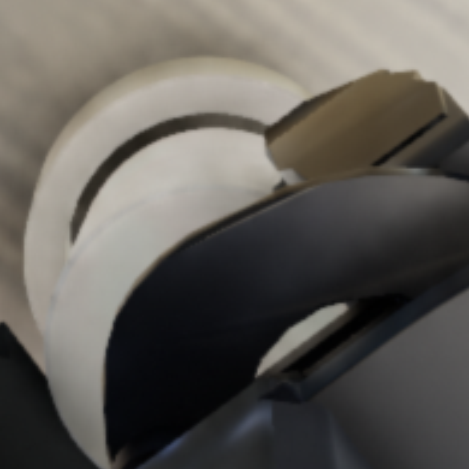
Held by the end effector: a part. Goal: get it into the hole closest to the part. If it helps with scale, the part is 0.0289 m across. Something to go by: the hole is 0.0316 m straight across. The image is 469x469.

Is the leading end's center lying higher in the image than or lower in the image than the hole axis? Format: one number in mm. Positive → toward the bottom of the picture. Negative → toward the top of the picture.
-2

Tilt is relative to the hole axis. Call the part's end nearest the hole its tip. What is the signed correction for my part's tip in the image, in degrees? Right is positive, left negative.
-4°

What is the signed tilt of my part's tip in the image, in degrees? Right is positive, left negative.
4°

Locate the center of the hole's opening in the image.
[209, 255]

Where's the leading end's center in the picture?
[215, 263]

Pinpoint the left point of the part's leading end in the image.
[77, 265]

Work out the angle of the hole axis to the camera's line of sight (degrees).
15 degrees

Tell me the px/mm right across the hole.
9.0

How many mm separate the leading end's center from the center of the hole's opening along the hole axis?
Hard to tell when looking along the axis: roughly 2 to 22 mm. A look from the side would settle it.

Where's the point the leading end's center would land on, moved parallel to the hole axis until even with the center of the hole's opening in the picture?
[209, 240]
